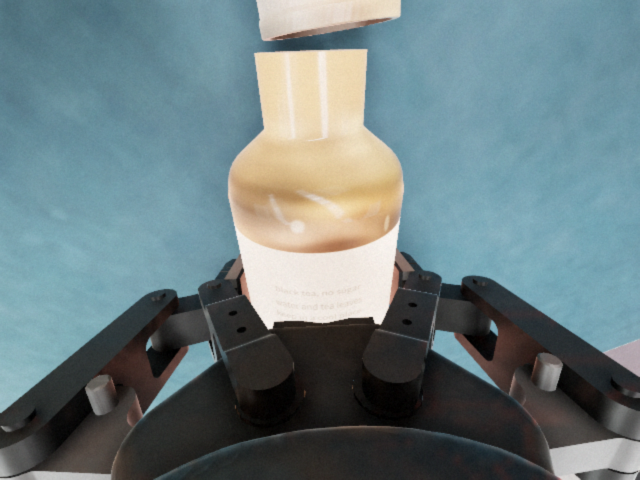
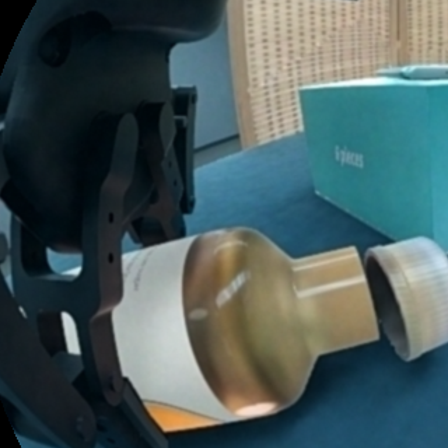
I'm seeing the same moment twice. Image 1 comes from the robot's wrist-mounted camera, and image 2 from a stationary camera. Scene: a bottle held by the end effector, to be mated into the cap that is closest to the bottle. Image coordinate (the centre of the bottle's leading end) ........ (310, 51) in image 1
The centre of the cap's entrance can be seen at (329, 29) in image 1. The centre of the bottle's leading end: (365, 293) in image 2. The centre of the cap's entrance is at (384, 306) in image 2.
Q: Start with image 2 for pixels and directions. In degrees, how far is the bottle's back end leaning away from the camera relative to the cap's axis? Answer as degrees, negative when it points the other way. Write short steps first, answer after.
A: Leading end at (365, 293)
50 mm back along its center line: (233, 324)
If it were straight, that would be at (232, 333)
The difference has a component of 3.1 px farther from the camera
At about 0.71 px/mm, that's 3.1 / 0.71 = 4.4 mm
Its back end leans asin(4.4 / 50) = 5° that way, so its leading end points closer to the camera
=> +5

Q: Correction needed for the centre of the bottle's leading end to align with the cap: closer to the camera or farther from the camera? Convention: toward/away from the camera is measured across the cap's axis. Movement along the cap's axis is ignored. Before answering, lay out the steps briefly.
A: Image 2: leading end at (365, 293), cap at (384, 306)
Image 1: leading end at (310, 51), cap at (329, 29)
Let g be the gap along the axis, d the offset away from image 2's camera, and s the offset downward in image 2
s ≈ -6.5 mm
In image 2 it looks 5.1 mm out along the axis: 0.98 g + 0.21 d + 0.01 s = 5.1
In image 1 it looks -6.3 mm across the axis (right is positive): -0.79 d + 0.61 s = -6.3
Solving: g = 4.6 mm, d = 3.0 mm
=> Closer

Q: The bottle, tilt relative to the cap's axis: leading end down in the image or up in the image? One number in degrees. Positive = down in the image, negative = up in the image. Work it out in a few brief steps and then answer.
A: Leading end at (365, 293)
50 mm back along its center line: (233, 324)
If it were straight, that would be at (232, 333)
The difference has a component of 9.2 px up in the image
At about 2.9 px/mm, that's 9.2 / 2.9 = 3.2 mm
Its back end leans asin(3.2 / 50) = 4° that way, so its leading end points down in the image
=> +4
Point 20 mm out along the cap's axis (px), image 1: (336, 101)
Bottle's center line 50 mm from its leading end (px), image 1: (316, 199)
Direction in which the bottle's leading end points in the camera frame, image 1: [-0.03, -0.83, -0.56]
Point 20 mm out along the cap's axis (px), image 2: (330, 324)
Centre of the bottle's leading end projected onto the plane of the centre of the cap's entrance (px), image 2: (377, 289)
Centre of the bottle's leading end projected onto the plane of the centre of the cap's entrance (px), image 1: (308, 32)

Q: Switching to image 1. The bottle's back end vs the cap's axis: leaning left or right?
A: Left

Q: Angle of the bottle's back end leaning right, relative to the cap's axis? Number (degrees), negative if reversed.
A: -6
